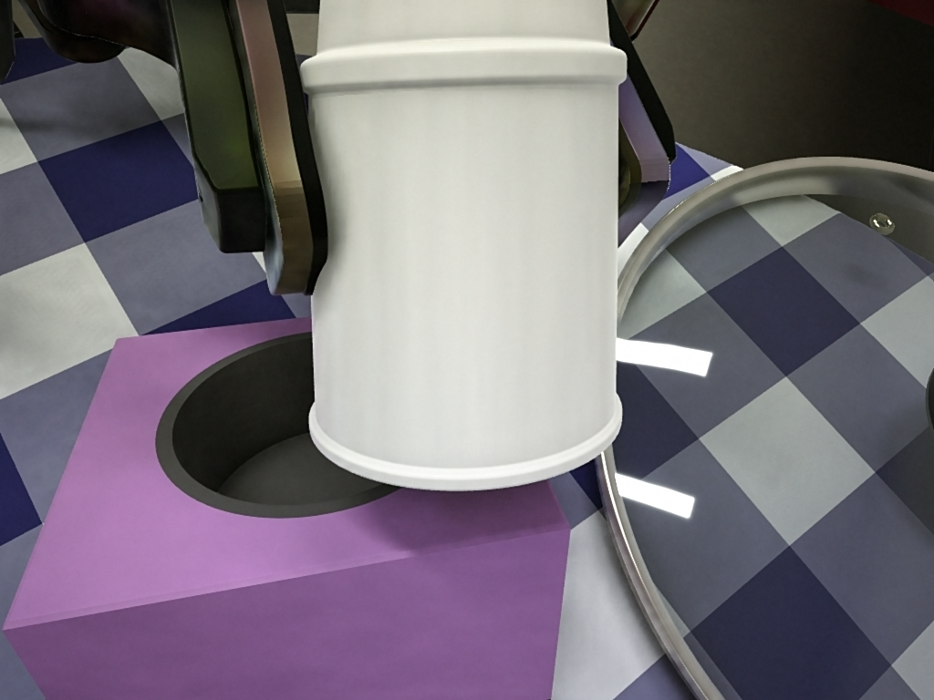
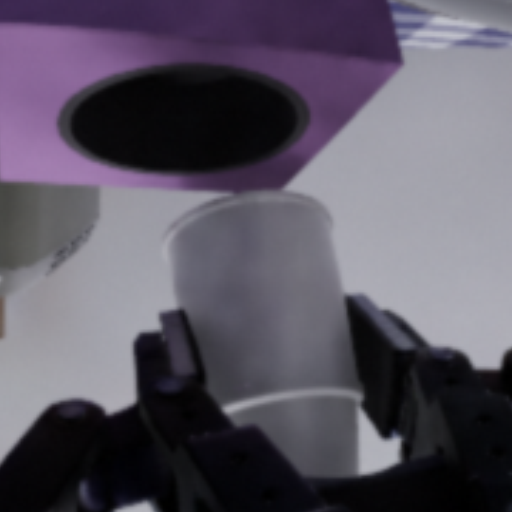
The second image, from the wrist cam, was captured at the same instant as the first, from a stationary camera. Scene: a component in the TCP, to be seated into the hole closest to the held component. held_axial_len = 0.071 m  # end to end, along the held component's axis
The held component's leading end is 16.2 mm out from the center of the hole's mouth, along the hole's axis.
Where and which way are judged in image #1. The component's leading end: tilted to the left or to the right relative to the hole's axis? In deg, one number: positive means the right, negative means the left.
-1
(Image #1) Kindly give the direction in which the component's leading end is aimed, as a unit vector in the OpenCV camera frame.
[0.02, 0.94, 0.34]
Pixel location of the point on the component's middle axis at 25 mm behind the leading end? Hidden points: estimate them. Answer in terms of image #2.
[263, 323]
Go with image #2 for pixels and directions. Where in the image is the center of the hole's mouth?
[184, 128]
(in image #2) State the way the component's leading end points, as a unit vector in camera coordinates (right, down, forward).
[-0.05, -0.83, 0.55]
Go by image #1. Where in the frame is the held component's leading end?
[466, 412]
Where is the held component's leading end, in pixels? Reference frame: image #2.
[247, 236]
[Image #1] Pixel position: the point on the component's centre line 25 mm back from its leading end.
[461, 248]
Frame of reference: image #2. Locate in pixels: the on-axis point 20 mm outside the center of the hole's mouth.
[187, 211]
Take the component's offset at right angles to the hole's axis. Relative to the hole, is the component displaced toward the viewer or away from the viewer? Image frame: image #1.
Toward the viewer
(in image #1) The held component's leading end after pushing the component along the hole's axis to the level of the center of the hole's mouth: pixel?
[466, 489]
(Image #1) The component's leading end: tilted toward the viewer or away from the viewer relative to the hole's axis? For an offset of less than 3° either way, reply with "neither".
toward
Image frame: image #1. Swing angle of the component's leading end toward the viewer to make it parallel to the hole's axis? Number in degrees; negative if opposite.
-14
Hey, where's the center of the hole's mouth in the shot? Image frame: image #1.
[316, 406]
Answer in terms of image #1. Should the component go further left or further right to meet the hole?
left
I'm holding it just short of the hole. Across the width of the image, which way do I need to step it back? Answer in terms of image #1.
To the left.
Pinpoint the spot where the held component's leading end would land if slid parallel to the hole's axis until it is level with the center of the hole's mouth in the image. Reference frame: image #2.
[244, 179]
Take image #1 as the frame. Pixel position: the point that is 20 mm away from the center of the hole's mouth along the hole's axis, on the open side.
[301, 317]
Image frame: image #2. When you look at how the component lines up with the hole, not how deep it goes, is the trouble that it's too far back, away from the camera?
Yes
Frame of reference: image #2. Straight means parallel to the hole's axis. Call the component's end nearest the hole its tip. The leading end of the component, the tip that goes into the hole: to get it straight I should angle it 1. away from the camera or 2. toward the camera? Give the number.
2
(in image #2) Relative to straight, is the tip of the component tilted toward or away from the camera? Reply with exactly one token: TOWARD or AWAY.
AWAY
